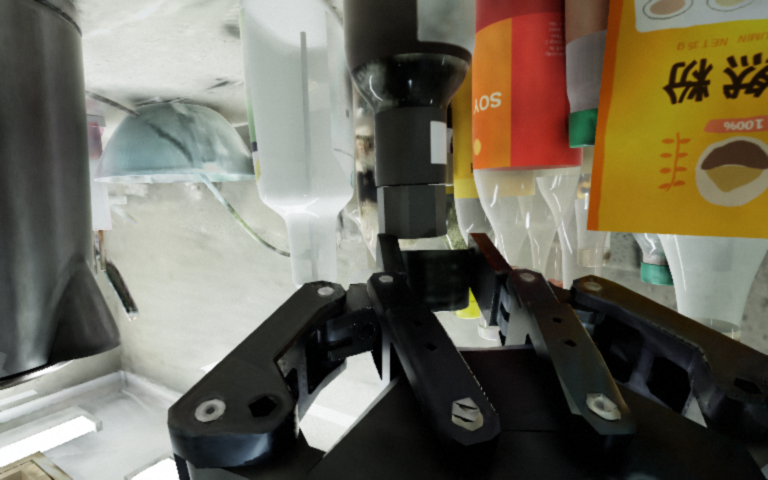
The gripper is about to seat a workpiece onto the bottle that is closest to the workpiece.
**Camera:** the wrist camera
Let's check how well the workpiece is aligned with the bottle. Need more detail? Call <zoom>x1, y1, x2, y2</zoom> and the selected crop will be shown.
<zoom>390, 200, 540, 350</zoom>
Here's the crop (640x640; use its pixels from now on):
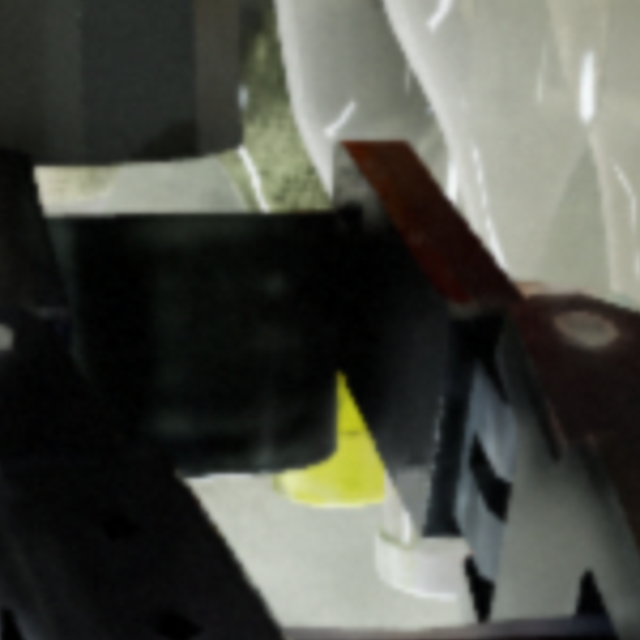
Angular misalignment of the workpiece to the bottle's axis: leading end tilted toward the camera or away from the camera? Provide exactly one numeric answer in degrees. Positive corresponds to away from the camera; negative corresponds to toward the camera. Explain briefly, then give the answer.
Leading end at (166, 211)
20 mm back along its center line: (171, 413)
If it were straight, that would be at (173, 409)
The difference has a component of 6.3 px toward the camera
At about 2.48 px/mm, that's 6.3 / 2.48 = 2.5 mm
Its back end leans asin(2.5 / 20) = 7° that way, so its leading end points away from the camera
Answer: +7
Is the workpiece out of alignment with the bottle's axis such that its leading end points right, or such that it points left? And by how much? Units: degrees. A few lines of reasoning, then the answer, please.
Leading end at (166, 211)
20 mm back along its center line: (171, 413)
If it were straight, that would be at (173, 409)
The difference has a component of 2.2 px left
At about 10.09 px/mm, that's 2.2 / 10.09 = 0.2 mm
Its back end leans asin(0.2 / 20) = 1° that way, so its leading end points right
Answer: right, 1 degree
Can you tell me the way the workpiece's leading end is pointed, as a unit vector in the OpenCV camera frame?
[-0.02, -1.00, 0.02]
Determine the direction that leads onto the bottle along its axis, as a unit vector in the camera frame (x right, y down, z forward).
[-0.04, -0.99, -0.11]
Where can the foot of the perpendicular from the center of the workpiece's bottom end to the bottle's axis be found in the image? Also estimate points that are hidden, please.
(98, 214)
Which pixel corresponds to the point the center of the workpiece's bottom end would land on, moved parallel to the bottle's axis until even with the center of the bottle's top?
(164, 149)
